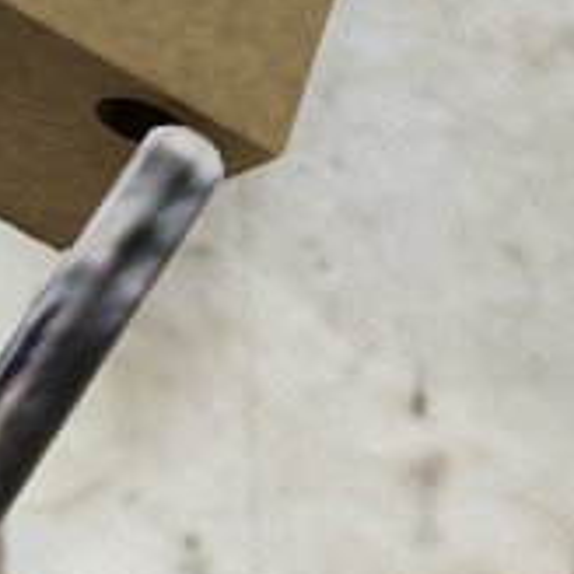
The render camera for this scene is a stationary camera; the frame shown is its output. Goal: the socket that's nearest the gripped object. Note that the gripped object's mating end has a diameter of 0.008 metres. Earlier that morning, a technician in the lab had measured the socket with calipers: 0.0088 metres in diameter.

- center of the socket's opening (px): [140, 122]
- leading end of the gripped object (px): [188, 152]
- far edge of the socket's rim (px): [134, 141]
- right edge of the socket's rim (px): [186, 137]
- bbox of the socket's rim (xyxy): [95, 97, 186, 146]
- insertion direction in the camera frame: [0.30, -0.87, 0.39]
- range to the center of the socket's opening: 37.6 cm
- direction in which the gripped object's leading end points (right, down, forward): [0.43, -0.67, 0.60]
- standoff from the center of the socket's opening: 0.3 cm
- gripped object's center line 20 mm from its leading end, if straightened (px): [122, 346]
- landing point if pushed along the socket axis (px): [199, 120]
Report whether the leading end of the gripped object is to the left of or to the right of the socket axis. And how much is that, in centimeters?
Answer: 0.5 cm right
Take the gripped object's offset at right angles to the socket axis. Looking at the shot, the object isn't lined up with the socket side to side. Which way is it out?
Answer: Right
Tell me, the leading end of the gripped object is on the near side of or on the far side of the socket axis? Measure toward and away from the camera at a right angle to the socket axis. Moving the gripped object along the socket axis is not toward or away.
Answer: near side
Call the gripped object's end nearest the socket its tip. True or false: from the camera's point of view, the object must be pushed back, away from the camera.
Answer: True
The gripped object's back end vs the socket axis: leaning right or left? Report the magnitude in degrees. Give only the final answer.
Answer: 11° left
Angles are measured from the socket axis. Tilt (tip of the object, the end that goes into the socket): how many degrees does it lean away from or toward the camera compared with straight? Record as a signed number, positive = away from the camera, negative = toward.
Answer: 15°
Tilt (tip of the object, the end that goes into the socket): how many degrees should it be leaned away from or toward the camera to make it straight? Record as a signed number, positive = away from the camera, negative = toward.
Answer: -15°
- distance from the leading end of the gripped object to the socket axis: 0.7 cm
